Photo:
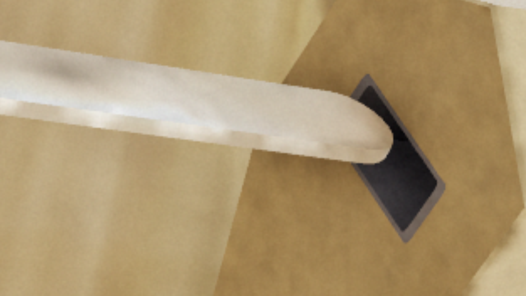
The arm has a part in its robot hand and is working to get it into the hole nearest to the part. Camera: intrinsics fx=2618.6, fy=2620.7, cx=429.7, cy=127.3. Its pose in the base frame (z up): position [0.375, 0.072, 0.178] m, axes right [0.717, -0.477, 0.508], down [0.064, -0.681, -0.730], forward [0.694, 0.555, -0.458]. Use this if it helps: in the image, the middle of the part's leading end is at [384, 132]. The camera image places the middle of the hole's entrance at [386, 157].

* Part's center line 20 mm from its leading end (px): [221, 109]
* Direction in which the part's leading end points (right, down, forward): [0.77, 0.12, 0.62]
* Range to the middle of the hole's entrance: 26.9 cm
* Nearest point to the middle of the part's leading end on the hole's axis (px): [364, 155]
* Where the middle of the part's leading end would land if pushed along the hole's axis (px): [406, 134]
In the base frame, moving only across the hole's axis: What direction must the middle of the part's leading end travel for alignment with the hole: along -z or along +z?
-z
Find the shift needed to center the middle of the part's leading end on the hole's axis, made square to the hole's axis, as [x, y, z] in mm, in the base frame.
[0.0, 0.4, -3.7]
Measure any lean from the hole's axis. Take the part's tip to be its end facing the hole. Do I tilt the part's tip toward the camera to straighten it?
No.
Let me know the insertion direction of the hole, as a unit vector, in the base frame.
[1.00, 0.00, 0.00]
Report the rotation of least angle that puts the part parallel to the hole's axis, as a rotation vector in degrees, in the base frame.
[0, 1, 6]
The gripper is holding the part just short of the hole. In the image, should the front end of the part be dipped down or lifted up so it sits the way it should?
up
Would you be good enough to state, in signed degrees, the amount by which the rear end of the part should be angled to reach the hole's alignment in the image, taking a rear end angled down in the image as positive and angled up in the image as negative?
+3°
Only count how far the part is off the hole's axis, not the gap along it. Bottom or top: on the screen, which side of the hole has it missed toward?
top
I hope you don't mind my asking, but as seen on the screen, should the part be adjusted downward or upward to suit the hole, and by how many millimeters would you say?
Downward, 2.5 mm
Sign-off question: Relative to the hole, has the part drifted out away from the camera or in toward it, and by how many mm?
In toward the camera, 2.7 mm
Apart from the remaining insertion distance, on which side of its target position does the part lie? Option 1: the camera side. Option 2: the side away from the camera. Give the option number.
1
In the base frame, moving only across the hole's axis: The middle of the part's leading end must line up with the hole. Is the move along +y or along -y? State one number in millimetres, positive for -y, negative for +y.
-0.4
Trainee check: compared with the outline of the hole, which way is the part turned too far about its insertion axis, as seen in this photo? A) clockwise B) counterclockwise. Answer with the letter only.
B
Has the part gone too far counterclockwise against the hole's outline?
Yes
